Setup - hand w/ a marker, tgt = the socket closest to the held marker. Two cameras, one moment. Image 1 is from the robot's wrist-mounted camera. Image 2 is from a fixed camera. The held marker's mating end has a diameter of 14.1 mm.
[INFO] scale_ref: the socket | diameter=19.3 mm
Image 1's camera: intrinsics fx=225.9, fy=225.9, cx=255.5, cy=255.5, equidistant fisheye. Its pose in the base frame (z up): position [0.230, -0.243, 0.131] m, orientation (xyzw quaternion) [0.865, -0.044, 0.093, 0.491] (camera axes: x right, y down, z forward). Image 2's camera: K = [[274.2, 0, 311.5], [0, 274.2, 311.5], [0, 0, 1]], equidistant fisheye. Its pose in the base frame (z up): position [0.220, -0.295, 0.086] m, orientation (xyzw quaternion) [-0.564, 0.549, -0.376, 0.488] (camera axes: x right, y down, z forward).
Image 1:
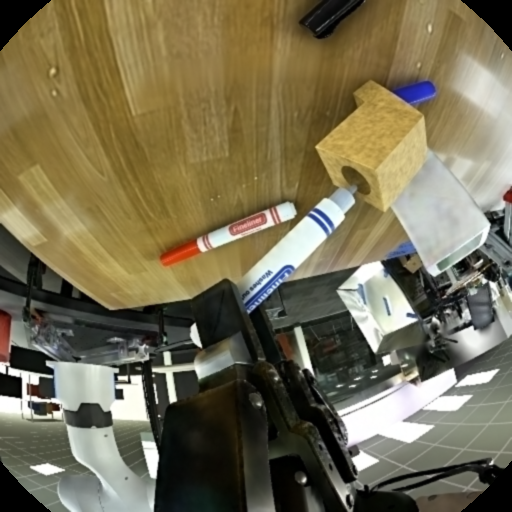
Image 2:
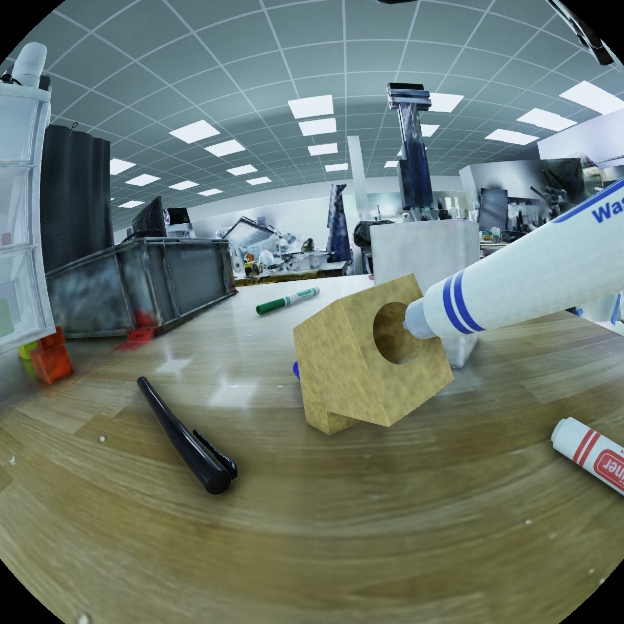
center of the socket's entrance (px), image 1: [355, 180]
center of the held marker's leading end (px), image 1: [356, 186]
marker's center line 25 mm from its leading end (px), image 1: [324, 218]
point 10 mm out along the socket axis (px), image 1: [343, 193]
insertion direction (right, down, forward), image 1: [0.70, -0.71, -0.10]
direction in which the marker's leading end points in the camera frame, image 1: [0.71, -0.70, -0.04]
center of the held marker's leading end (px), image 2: [405, 325]
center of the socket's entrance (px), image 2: [399, 332]
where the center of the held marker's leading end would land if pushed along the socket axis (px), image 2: [401, 326]
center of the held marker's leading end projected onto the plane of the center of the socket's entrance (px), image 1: [358, 183]

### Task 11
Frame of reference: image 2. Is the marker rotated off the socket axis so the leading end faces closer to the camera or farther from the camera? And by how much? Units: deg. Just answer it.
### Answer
3.3 deg farther

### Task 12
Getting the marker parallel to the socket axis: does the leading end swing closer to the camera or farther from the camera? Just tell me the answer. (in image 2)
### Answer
closer

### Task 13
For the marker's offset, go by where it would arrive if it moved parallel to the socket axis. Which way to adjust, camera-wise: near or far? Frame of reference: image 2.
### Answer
Near.

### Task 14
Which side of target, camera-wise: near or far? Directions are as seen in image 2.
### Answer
Far.

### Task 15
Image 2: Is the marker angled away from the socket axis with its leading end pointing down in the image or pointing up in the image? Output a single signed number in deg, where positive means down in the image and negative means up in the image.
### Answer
1.4

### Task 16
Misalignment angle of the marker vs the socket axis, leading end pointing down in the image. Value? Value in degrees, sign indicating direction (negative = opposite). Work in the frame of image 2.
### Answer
1.4

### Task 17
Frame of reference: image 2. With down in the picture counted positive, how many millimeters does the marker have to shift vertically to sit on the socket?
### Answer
1.7 mm

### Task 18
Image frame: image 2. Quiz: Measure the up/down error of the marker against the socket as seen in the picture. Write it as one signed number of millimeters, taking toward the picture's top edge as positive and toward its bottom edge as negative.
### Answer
+1.7 mm

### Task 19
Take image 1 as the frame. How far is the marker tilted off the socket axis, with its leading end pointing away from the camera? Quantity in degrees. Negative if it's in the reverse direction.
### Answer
3.6

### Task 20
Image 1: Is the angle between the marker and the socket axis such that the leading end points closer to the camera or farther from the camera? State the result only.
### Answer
farther
